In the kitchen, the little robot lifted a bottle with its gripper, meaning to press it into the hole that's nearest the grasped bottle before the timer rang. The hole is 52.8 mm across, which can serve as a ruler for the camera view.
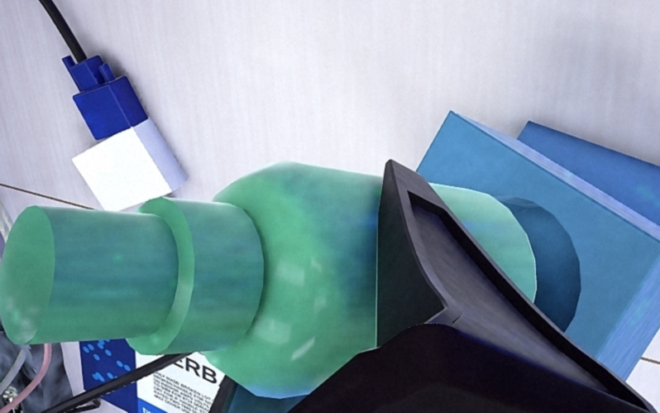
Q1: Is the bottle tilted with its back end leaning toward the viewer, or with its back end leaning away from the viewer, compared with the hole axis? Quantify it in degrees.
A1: Away, 9 degrees
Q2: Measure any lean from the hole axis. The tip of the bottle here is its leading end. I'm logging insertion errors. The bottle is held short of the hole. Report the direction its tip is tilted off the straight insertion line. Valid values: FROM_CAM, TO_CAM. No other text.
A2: TO_CAM
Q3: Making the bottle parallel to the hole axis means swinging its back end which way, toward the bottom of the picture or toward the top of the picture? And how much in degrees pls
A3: Up, 1 degree
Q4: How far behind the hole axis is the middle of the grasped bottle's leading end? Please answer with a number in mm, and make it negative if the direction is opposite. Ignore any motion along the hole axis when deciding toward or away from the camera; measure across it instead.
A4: -8
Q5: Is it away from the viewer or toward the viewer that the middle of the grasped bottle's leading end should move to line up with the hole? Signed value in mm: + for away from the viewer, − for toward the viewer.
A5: 8
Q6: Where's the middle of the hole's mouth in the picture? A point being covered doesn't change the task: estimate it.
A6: [501, 277]
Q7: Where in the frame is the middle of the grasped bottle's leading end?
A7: [465, 277]
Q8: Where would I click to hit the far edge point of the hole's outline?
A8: [430, 274]
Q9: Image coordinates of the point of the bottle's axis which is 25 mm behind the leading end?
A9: [403, 276]
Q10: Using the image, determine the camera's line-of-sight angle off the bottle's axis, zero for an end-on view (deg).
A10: 37 degrees
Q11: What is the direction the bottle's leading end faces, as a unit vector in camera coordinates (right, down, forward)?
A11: [0.65, 0.14, 0.74]
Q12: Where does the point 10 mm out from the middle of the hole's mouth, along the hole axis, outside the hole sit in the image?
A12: [487, 277]
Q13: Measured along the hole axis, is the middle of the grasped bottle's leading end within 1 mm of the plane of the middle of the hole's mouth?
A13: No
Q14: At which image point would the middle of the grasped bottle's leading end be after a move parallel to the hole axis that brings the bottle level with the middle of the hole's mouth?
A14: [523, 279]
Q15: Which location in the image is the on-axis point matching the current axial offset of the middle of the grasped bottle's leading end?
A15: [441, 275]
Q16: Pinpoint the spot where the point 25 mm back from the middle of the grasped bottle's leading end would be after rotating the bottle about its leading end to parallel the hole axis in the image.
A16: [416, 275]
